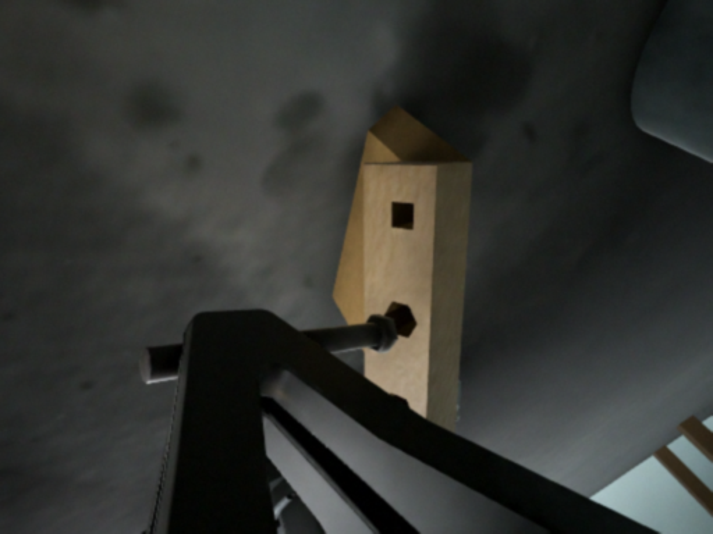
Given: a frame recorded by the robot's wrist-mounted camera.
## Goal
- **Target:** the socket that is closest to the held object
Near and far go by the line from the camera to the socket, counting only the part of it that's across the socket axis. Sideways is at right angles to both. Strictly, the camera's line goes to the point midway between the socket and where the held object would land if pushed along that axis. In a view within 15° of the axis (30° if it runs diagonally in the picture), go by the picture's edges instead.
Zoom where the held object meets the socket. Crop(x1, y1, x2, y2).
crop(280, 240, 470, 430)
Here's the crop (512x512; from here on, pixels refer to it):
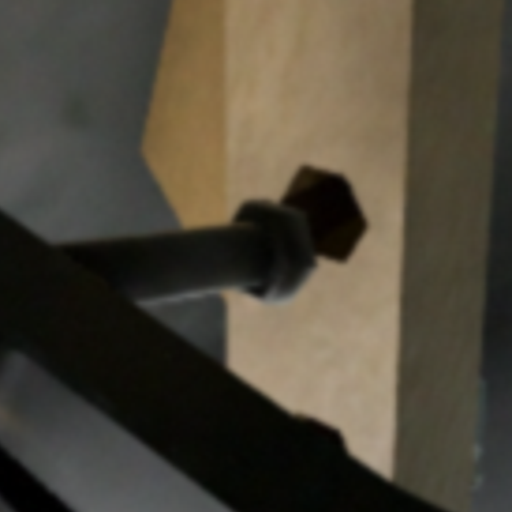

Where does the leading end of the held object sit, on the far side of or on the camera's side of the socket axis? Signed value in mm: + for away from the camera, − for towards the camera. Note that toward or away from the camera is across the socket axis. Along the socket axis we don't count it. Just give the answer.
-4

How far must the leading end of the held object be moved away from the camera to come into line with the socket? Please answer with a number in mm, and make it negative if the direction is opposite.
4

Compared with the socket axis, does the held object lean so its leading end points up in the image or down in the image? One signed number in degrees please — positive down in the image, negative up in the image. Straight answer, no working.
15
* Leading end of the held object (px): [284, 249]
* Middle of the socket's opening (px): [323, 213]
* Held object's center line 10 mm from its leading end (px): [201, 260]
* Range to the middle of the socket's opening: 11.1 cm
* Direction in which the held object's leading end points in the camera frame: [0.74, 0.02, 0.68]

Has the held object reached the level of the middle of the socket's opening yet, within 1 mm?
No
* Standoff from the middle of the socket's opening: 12 mm
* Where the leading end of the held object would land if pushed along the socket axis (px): [353, 209]
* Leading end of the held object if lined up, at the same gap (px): [252, 252]
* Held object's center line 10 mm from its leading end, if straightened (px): [212, 289]
